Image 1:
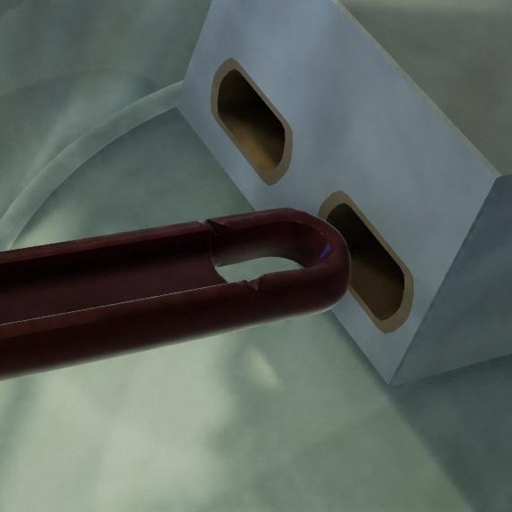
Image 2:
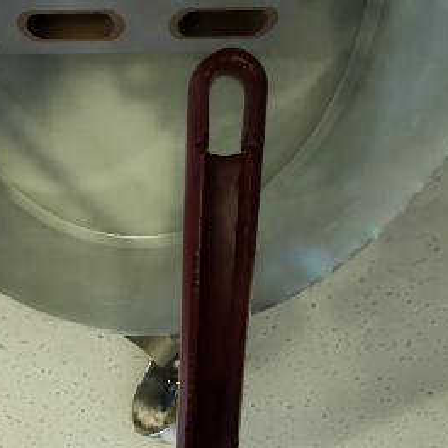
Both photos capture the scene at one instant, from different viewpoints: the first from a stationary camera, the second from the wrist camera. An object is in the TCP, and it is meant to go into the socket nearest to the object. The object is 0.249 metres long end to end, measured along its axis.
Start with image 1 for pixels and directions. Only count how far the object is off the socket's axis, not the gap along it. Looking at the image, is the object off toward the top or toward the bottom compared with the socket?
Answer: It's off toward the top of the image.
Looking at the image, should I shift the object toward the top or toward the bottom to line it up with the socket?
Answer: Shift it toward the bottom of the image.
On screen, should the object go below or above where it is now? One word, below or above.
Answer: below
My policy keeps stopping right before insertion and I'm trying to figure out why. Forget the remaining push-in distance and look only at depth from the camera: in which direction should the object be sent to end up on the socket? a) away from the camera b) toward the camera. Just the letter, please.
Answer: a
